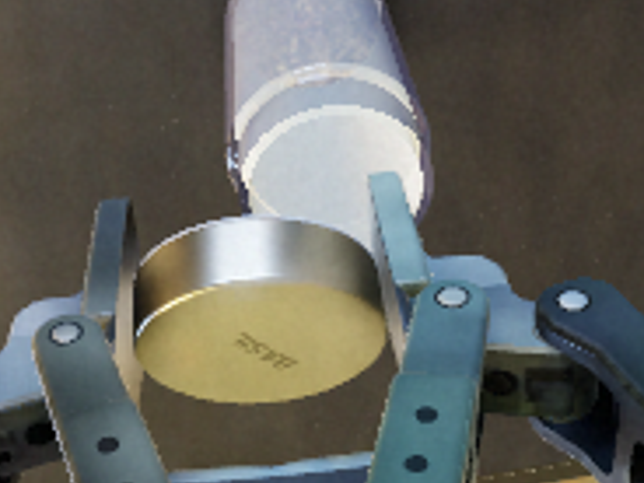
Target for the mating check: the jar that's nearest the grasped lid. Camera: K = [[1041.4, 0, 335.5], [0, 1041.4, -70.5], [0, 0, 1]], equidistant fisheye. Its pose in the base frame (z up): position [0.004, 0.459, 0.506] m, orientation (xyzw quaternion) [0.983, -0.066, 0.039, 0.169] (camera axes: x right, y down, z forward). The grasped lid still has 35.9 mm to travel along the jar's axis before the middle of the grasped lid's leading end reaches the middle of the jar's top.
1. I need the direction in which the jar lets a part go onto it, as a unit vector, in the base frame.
[0.00, 0.00, -1.00]
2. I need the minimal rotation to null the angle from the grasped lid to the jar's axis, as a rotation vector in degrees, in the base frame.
[-19, 1, 0]
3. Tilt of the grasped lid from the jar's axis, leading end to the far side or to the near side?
near side
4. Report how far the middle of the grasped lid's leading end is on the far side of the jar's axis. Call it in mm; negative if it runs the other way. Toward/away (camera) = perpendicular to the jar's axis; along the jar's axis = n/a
+3.1
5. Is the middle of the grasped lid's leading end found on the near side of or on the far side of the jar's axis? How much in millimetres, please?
far side, 3.1 mm
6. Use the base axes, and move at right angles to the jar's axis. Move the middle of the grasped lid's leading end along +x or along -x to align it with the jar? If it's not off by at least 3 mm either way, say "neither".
+x
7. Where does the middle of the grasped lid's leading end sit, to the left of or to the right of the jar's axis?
left
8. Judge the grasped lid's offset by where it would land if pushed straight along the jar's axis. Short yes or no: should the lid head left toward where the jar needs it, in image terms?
No
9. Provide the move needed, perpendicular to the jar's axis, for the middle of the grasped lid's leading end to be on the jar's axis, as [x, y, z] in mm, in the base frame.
[17.5, 2.4, 0.0]
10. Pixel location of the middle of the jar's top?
[330, 159]
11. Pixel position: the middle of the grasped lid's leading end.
[256, 285]
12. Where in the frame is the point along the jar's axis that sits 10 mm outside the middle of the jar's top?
[335, 185]
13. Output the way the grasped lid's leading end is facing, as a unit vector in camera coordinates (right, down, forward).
[-0.12, -0.61, 0.78]
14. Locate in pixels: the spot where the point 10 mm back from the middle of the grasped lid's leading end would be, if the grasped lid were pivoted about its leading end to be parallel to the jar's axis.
[258, 320]
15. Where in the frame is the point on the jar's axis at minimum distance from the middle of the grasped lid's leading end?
[349, 262]
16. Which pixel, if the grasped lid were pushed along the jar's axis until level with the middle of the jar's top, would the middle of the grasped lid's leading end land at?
[250, 180]
